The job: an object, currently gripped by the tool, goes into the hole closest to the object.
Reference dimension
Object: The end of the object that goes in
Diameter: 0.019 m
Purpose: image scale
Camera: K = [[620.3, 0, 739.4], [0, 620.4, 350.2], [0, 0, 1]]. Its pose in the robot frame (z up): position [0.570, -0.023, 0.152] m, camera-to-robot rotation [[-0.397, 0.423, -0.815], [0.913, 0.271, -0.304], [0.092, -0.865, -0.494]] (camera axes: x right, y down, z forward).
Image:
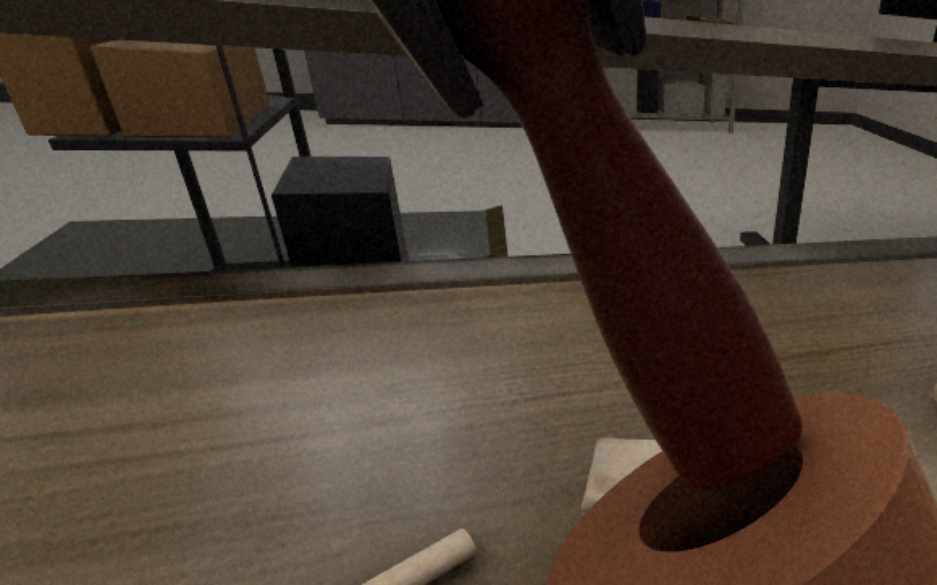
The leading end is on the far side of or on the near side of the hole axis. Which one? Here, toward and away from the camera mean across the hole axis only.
far side
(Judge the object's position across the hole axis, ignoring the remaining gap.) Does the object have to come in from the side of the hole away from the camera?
Yes
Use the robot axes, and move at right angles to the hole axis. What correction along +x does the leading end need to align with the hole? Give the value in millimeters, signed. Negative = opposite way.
6.2
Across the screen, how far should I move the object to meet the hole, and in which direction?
4.9 mm to the left
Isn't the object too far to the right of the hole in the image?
Yes
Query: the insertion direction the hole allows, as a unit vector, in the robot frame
[0.00, 0.54, -0.84]
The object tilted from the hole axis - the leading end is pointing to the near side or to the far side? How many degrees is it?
0°
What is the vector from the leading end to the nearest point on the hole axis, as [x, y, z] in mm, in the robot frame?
[6.2, -1.2, -0.8]
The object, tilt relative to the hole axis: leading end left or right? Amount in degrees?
0°
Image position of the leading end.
[743, 452]
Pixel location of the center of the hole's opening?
[720, 490]
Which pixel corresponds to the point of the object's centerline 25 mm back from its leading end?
[659, 283]
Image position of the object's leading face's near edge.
[758, 477]
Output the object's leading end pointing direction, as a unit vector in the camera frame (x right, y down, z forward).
[0.42, 0.87, 0.25]
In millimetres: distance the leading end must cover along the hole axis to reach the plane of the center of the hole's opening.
1.4 mm
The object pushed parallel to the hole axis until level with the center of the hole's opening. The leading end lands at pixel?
[748, 461]
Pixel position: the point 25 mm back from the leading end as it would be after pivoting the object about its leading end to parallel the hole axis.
[660, 283]
